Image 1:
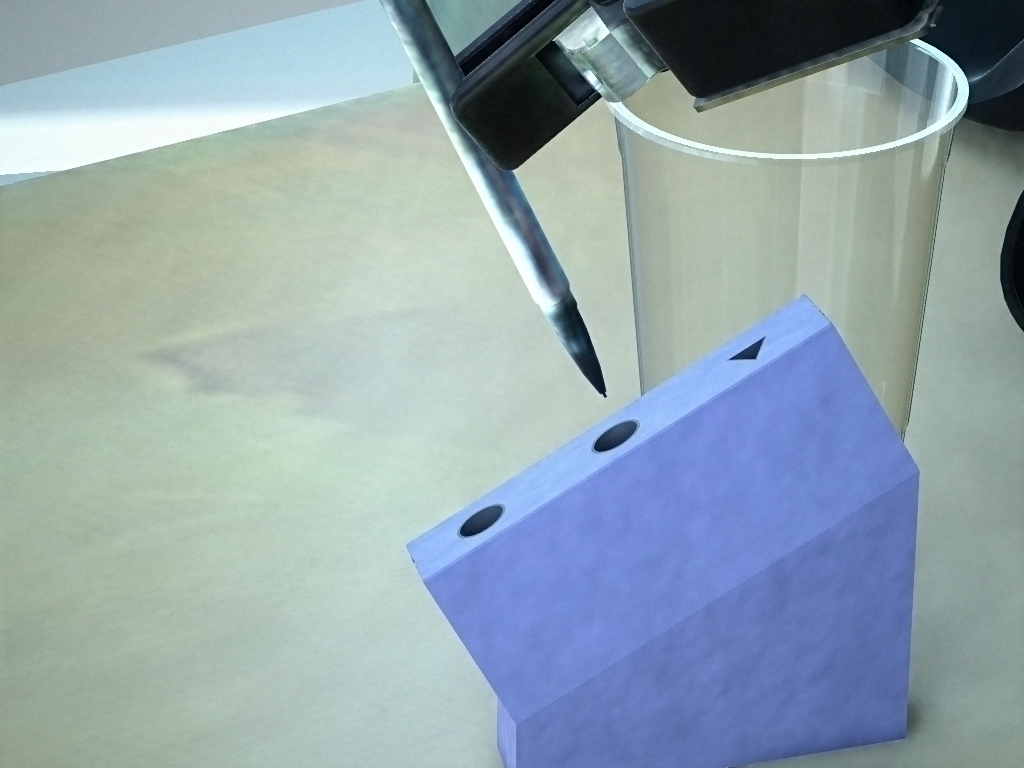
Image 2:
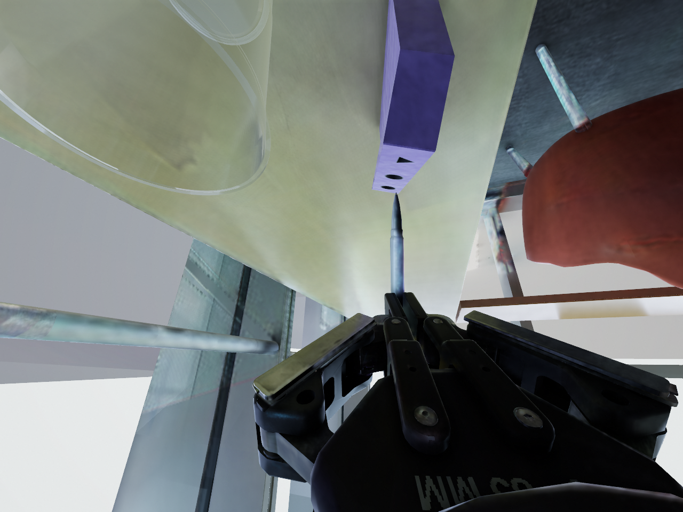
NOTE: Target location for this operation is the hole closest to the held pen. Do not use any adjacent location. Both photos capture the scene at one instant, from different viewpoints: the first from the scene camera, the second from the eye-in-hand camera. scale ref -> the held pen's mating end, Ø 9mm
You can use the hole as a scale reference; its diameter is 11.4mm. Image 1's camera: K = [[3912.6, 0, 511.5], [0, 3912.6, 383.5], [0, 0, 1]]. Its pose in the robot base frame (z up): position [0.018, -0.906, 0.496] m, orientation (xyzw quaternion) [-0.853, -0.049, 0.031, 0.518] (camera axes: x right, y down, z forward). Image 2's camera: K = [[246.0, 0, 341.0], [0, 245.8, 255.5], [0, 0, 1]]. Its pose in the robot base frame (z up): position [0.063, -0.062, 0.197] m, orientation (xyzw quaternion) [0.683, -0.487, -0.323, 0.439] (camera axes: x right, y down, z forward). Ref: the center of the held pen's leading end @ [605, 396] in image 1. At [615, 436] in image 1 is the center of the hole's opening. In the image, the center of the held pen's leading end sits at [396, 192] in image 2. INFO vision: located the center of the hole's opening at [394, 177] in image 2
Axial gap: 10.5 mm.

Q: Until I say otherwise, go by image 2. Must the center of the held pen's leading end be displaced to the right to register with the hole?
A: No

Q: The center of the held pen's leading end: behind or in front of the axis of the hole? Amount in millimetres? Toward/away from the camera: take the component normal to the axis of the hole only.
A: 2.4 mm in front

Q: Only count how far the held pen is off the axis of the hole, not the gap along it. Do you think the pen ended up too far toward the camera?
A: Yes

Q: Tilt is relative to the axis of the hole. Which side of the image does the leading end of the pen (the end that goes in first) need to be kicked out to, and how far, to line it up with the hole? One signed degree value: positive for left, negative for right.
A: -11°

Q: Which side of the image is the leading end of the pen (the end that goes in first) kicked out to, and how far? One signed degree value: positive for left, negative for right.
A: 11°

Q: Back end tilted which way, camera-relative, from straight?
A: Toward the camera.

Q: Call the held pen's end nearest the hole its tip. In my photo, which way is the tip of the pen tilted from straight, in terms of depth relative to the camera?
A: Away from the camera
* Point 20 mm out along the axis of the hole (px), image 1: [571, 365]
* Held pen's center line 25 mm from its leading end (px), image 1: [561, 310]
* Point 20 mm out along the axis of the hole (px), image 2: [388, 206]
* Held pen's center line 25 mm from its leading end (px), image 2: [396, 230]
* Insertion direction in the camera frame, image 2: [0.17, -0.98, -0.08]
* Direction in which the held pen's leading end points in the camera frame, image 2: [-0.01, -1.00, 0.00]
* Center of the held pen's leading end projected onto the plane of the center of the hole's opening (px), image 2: [399, 176]
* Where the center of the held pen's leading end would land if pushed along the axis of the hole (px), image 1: [628, 434]

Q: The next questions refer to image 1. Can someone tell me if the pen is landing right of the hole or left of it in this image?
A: It's landing right of it.

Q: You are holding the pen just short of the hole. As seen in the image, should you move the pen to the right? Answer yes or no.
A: No
